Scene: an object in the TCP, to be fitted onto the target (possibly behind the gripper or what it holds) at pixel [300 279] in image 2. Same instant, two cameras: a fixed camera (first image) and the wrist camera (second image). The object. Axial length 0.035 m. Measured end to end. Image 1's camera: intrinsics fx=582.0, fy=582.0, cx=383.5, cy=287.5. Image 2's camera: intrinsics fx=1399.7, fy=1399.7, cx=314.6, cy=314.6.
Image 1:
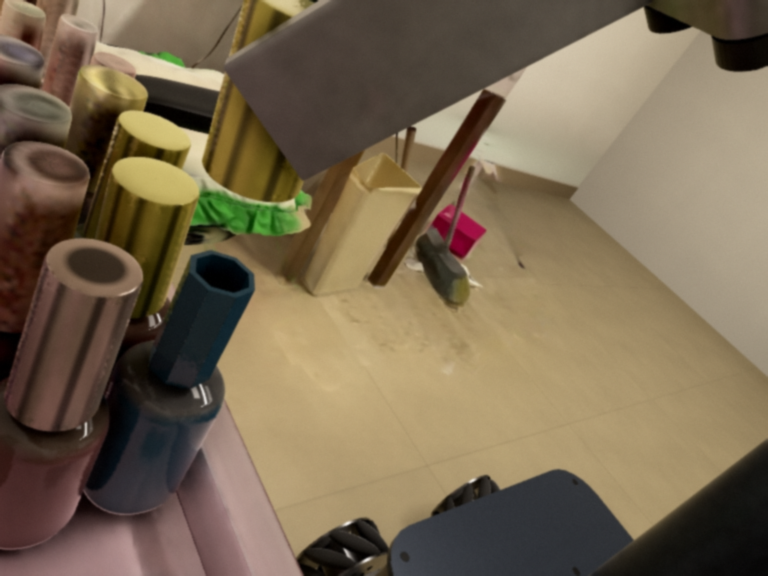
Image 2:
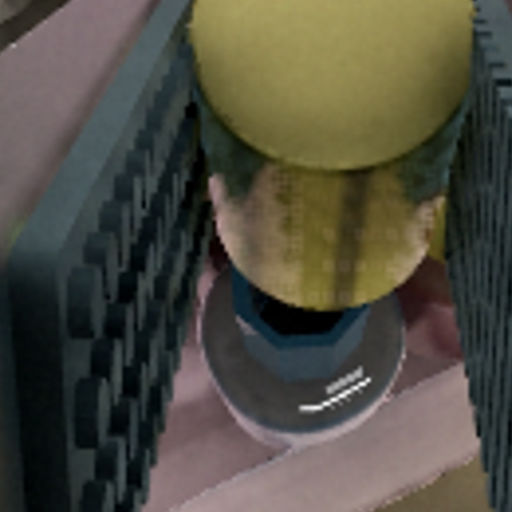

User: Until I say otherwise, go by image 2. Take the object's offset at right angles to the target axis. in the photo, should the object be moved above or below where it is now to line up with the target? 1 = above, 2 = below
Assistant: 2

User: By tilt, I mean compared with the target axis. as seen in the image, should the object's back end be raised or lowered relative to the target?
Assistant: it should be lowered.

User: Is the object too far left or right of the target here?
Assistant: right

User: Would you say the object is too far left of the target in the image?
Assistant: No

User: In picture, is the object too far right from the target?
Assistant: Yes
